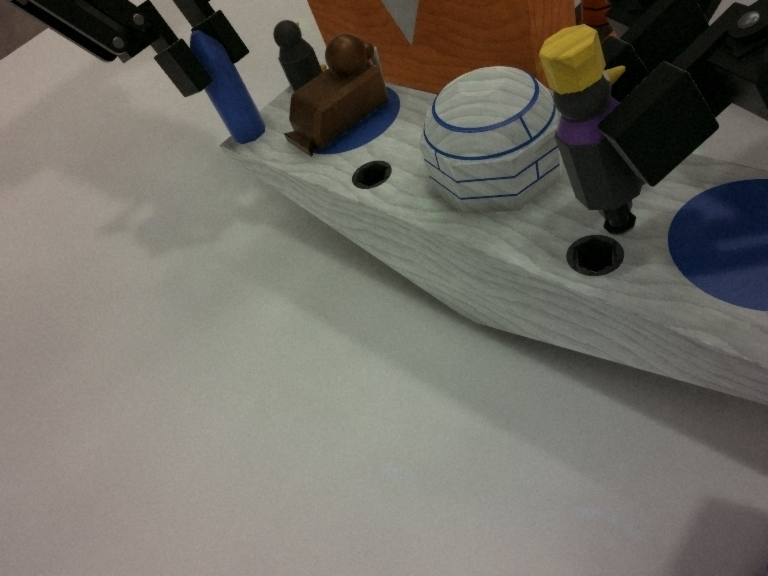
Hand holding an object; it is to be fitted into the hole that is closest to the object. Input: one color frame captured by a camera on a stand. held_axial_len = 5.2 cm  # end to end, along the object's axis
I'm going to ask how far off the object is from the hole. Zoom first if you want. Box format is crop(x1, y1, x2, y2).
crop(500, 130, 690, 320)
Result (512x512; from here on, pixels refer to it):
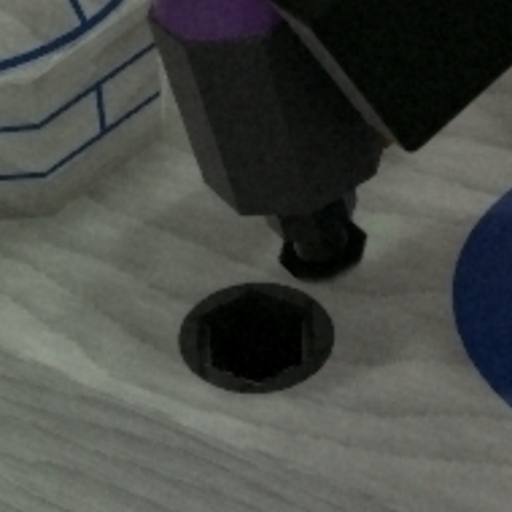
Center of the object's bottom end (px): (327, 265)
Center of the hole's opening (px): (255, 336)
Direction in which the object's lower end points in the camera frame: [0.46, 0.61, 0.65]
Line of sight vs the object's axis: 45°
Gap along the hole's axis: 8.9 mm
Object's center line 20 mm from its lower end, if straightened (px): (331, 94)
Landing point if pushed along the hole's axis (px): (326, 330)
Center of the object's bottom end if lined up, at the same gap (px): (253, 272)
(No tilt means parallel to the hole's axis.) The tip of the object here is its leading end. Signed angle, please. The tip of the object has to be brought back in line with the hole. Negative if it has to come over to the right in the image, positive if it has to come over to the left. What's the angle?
11°
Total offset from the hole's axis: 6.3 mm
